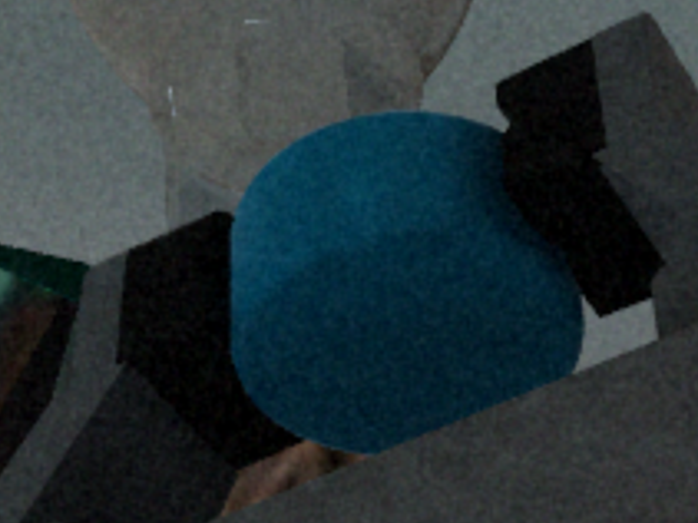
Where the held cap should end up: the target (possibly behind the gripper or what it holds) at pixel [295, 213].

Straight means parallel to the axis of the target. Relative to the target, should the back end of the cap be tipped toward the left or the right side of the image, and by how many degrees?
Toward the right side, 2 degrees
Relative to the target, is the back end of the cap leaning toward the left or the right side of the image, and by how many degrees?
Toward the left side, 2 degrees
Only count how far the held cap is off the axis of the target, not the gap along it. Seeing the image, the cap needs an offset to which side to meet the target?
The left
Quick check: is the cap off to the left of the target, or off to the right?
It's off to the right.
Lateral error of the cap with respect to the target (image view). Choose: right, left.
Right
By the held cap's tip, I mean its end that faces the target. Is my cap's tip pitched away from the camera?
Yes.
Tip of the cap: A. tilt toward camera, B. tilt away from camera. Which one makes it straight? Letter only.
A
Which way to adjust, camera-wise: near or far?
Far.
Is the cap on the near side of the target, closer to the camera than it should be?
Yes
